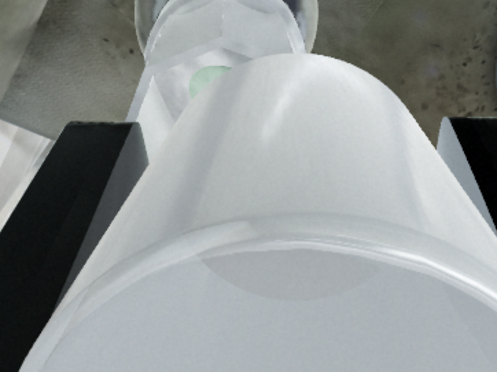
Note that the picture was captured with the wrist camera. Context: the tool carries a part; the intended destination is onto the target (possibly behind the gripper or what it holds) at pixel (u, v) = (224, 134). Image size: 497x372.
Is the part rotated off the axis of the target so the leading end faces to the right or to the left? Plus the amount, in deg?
Right, 6°
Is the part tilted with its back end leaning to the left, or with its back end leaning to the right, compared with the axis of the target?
Left
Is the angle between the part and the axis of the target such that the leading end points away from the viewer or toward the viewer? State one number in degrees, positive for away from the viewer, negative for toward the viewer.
+10
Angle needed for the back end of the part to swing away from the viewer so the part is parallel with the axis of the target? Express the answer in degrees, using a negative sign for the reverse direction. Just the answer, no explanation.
+10
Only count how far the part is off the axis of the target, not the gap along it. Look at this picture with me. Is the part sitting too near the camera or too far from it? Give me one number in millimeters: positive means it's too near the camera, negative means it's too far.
-3 mm
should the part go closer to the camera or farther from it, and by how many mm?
closer to the camera, 3 mm
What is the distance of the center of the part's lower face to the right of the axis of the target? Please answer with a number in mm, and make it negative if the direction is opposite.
+9
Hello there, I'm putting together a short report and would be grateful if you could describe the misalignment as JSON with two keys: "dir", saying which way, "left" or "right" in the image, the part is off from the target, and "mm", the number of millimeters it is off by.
{"dir": "right", "mm": 9}
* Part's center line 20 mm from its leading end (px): (296, 278)
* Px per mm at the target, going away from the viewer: 6.0
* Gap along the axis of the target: 10 mm
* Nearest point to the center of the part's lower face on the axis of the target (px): (223, 171)
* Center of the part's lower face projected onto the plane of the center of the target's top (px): (288, 147)
